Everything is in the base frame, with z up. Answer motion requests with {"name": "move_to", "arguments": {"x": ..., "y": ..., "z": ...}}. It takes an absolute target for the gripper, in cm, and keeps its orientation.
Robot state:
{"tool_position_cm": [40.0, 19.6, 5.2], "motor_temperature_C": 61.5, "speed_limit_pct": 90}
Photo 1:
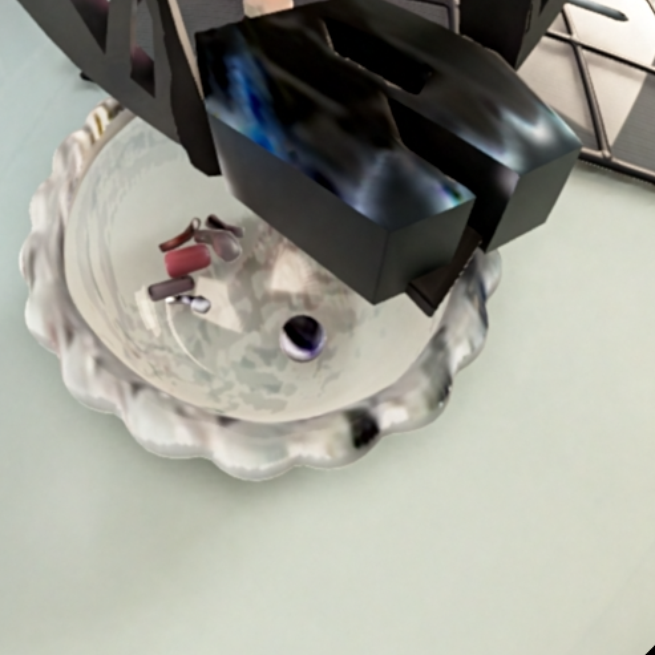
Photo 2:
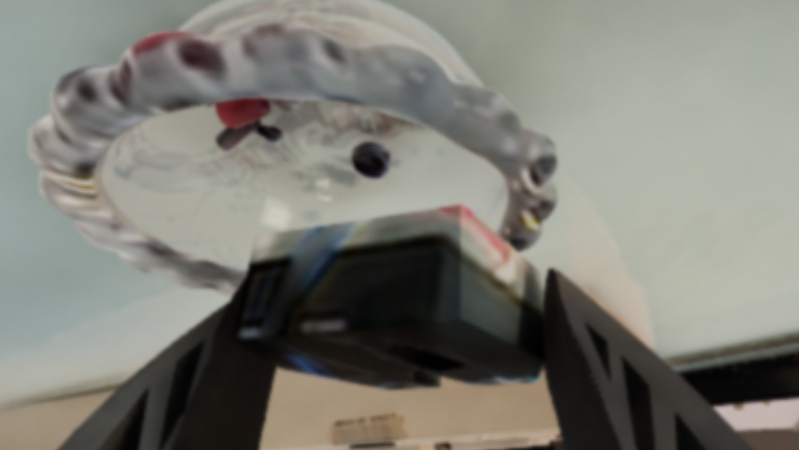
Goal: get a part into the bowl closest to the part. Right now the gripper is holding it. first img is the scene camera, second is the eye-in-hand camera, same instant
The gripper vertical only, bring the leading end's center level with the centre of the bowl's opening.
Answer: {"name": "move_to", "arguments": {"x": 40.0, "y": 19.6, "z": 4.4}}
